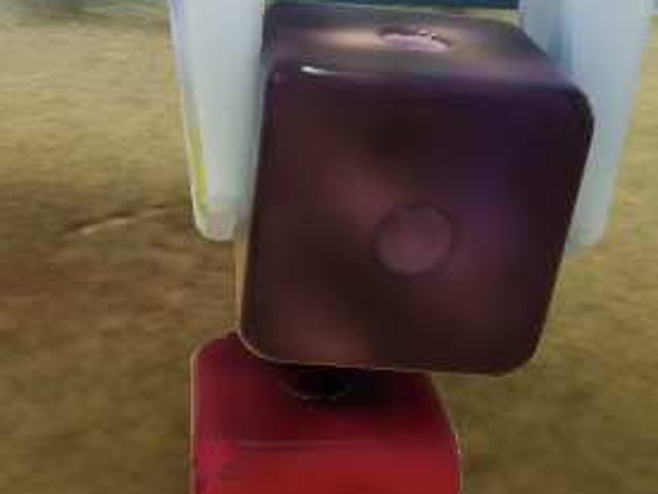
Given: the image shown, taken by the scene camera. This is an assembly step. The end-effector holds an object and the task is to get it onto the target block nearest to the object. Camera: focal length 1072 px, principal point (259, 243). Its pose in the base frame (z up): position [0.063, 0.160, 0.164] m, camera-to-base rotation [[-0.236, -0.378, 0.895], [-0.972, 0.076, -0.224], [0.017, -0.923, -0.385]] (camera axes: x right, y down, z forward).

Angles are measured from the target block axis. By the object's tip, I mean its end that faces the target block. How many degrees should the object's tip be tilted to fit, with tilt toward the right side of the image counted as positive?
5°
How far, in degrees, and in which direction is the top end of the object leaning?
5° to the right
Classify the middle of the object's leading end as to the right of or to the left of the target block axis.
right
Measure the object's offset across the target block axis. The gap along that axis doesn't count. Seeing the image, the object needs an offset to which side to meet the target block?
The left
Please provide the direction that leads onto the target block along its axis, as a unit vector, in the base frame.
[0.00, 0.00, -1.00]
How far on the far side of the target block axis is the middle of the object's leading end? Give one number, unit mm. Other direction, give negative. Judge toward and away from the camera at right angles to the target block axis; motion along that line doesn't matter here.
4
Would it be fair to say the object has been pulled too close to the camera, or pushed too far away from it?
pushed
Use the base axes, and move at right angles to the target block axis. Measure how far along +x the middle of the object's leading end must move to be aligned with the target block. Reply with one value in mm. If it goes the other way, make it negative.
-2
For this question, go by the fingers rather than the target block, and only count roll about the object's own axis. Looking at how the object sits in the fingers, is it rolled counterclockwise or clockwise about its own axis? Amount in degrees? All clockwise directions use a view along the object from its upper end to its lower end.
1 degree counterclockwise
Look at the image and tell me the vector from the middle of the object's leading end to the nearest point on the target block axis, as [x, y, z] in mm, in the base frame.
[-1.8, 7.3, 0.0]
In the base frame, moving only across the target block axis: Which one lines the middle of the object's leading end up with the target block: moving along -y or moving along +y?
+y
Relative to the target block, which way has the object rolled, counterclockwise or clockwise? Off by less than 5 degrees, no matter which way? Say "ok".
ok
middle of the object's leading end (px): (369, 305)
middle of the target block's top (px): (317, 379)
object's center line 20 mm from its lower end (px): (393, 163)
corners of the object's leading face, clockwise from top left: (235, 238), (470, 257), (532, 388), (240, 367)
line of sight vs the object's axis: 62 degrees
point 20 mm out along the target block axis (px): (323, 238)
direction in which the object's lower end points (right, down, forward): [-0.11, 0.90, 0.43]
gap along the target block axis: 9 mm
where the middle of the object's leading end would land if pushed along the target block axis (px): (365, 367)
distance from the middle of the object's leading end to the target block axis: 7 mm
